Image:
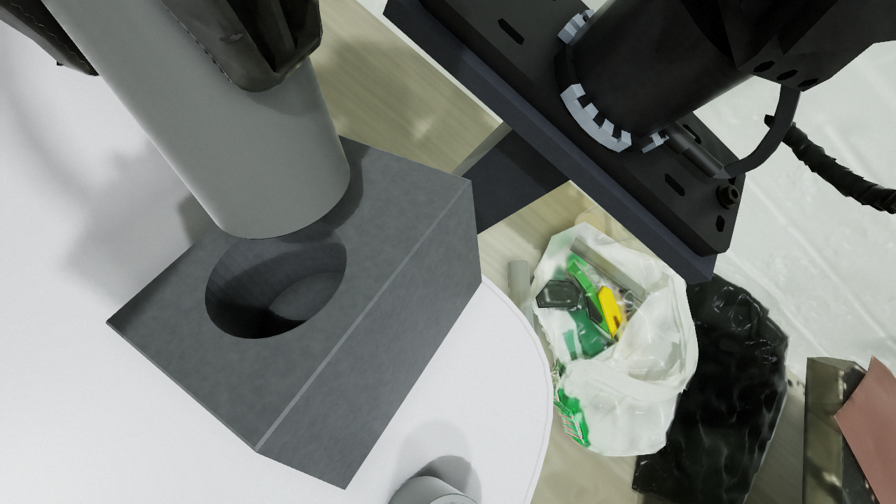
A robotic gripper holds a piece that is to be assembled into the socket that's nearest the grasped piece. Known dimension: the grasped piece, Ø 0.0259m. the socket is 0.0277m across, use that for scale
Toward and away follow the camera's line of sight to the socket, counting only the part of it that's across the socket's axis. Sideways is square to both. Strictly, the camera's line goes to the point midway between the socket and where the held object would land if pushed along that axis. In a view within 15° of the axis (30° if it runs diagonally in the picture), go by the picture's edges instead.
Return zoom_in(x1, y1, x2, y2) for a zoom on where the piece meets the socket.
zoom_in(90, 50, 480, 440)
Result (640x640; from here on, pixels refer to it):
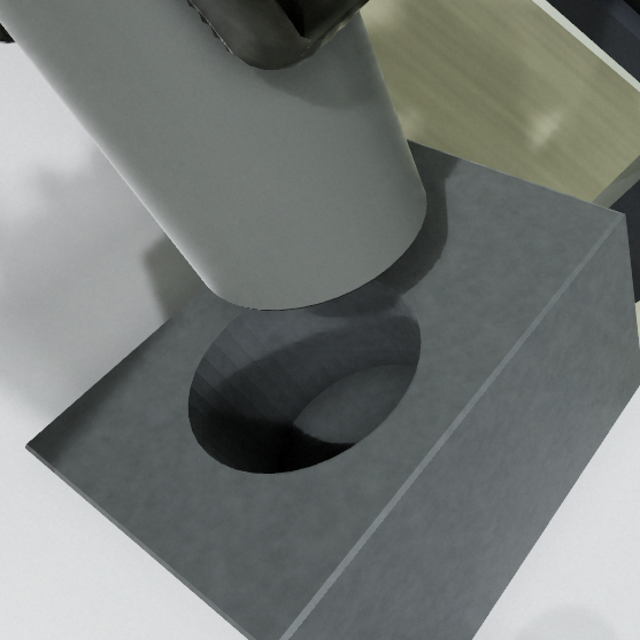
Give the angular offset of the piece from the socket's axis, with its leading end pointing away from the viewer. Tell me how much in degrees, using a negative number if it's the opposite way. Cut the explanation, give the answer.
-1.1
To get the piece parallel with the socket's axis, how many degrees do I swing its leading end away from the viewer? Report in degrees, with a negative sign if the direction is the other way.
1.1
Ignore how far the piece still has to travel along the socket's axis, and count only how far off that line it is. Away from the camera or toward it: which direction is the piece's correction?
Toward the camera.
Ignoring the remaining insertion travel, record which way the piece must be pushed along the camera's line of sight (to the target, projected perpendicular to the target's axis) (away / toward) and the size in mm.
Toward, 6.8 mm
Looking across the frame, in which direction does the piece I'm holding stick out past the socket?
To the right.
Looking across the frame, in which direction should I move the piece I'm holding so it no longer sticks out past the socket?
To the left.
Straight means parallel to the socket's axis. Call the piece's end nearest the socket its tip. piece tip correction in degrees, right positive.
2.4
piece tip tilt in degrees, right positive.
-2.4
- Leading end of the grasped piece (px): [315, 226]
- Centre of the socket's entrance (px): [305, 364]
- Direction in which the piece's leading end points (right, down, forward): [0.10, 0.63, 0.77]
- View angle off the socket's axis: 44.3 degrees
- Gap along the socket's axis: 11.0 mm
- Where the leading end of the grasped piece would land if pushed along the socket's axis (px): [353, 288]
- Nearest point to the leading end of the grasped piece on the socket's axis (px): [258, 306]
